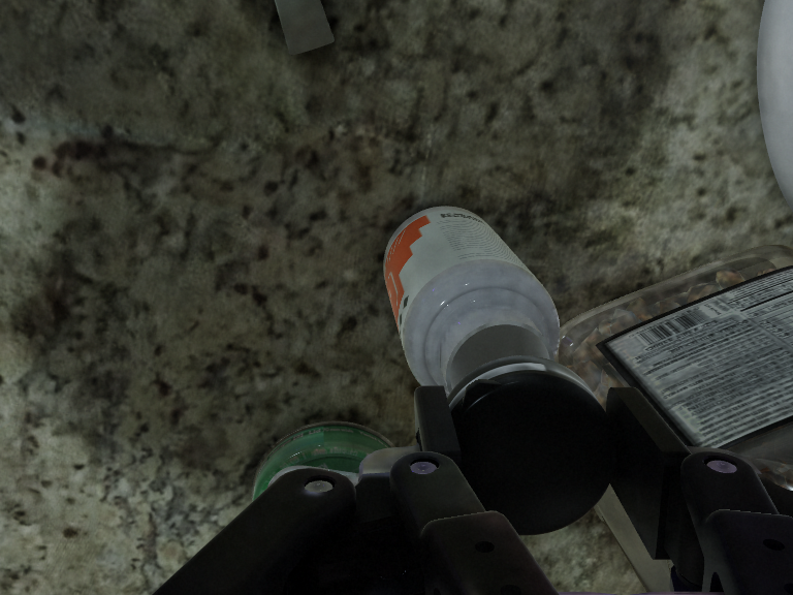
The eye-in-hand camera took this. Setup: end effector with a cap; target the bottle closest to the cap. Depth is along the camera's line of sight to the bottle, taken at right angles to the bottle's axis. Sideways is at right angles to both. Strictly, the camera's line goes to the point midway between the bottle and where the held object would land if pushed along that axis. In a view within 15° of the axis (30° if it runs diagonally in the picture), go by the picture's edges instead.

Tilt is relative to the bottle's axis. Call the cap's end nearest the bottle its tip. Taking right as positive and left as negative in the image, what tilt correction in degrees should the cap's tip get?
-3°
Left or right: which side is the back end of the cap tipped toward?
Left
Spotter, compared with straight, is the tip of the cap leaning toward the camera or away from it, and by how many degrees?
Away from the camera, 8°
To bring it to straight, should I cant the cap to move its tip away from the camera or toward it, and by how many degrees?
Tip toward the camera, 8°
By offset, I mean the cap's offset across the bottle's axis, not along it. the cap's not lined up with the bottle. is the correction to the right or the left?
to the right
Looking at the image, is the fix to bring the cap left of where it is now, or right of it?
The fix is to bring it right.
